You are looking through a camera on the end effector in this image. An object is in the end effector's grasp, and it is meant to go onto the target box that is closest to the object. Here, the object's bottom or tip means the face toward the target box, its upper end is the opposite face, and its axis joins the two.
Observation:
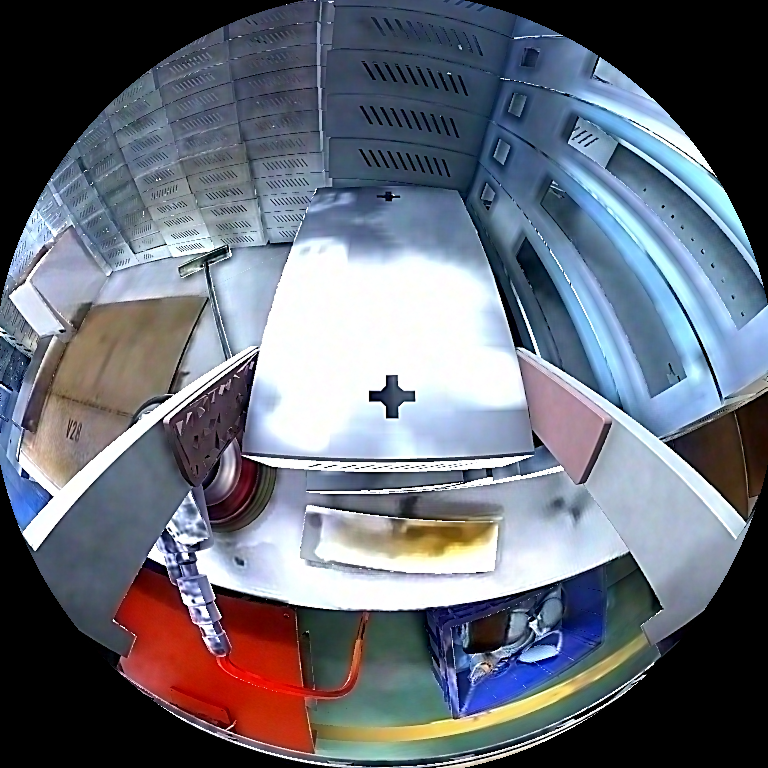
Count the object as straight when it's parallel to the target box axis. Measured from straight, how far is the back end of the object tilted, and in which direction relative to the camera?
2°, toward the camera

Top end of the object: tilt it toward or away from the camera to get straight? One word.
away

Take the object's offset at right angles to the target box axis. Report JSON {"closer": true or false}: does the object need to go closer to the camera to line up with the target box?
{"closer": true}

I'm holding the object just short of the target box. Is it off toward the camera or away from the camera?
It's off away from the camera.

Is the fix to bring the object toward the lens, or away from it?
Toward the lens, 4.6 mm.

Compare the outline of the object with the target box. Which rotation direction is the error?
Clockwise

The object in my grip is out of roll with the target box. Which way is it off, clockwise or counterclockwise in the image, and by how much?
Clockwise, by 4°.

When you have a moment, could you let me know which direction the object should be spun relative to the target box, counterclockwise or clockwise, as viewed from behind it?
Counterclockwise

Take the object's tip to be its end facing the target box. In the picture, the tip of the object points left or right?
right
